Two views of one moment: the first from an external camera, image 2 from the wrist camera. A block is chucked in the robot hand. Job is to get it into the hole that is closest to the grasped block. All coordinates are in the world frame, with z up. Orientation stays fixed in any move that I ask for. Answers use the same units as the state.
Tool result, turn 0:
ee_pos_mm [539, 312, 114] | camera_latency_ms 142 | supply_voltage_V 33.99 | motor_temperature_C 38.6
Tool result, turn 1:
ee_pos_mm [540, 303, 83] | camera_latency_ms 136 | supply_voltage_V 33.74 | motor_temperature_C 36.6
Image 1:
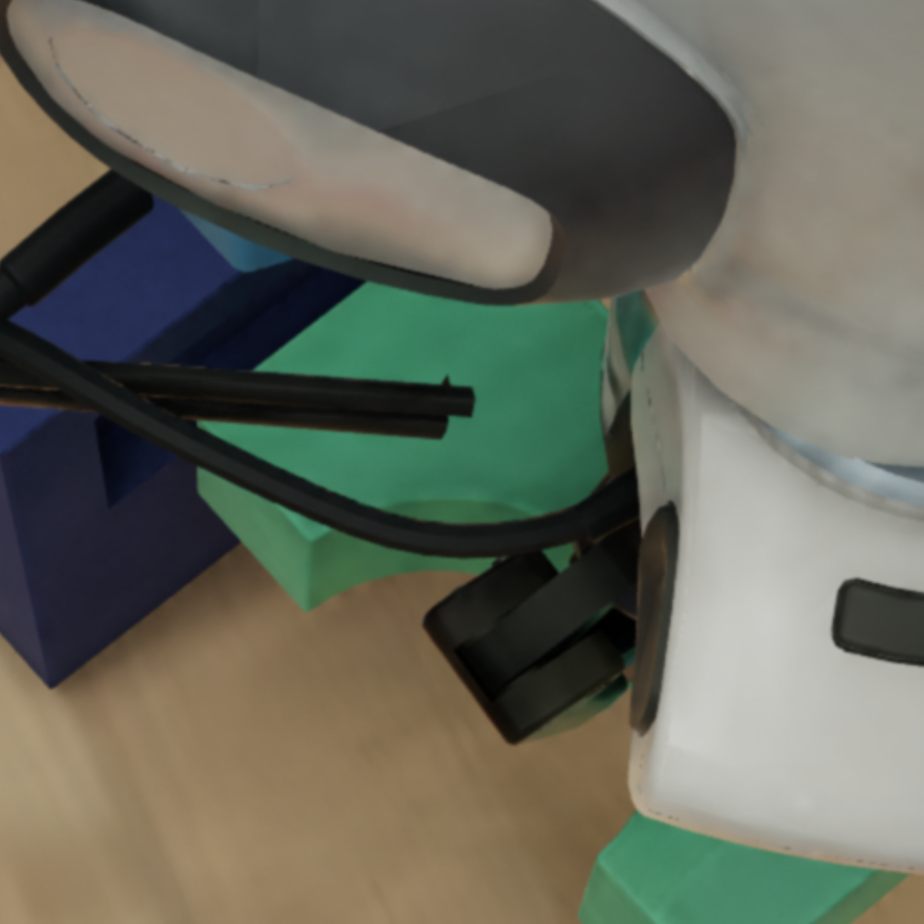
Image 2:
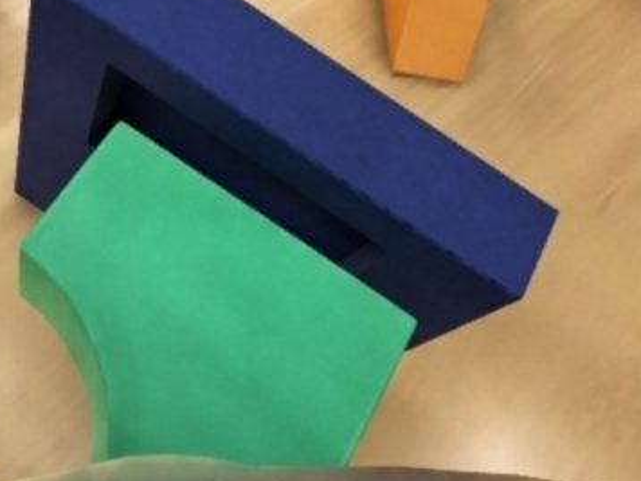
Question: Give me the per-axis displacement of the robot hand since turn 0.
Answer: [1, -9, -31]
